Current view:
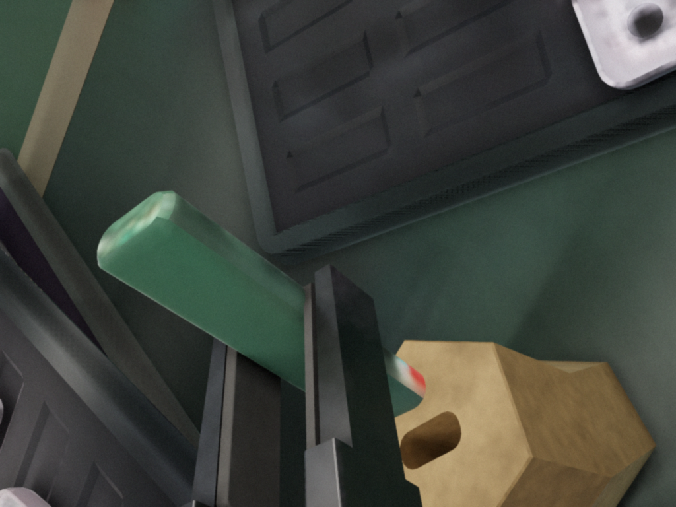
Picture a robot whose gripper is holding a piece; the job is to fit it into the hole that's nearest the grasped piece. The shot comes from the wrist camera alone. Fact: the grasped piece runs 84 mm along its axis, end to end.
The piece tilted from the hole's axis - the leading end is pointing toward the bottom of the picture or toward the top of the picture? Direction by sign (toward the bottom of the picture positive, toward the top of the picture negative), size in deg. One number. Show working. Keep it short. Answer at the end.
Leading end at [393, 402]
50 mm back along its center line: [256, 310]
If it were straight, that would be at [231, 356]
The difference has a component of 50.8 px toward the top of the picture
At about 4.84 px/mm, that's 50.8 / 4.84 = 10.5 mm
Its back end leans asin(10.5 / 50) = 12° that way, so its leading end points toward the bottom of the picture
Answer: +12
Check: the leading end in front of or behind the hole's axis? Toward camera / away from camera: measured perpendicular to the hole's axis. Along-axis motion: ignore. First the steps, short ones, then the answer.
Leading end at [393, 402], hole at [429, 440]
Gap along the axis ≈ 21.3 mm
Pushed straight in, it lands at [447, 417]
Its miss has a component of 12.4 px toward the viewer
Scale that way ≈ 2.88 px/mm
Offset = 12.4 / 2.88 = 4.3 mm
Answer: in front
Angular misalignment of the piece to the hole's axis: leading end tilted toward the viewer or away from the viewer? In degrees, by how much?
away, 3°
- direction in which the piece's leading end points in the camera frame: [0.62, 0.51, 0.60]
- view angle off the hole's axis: 41°
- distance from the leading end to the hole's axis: 8.4 mm
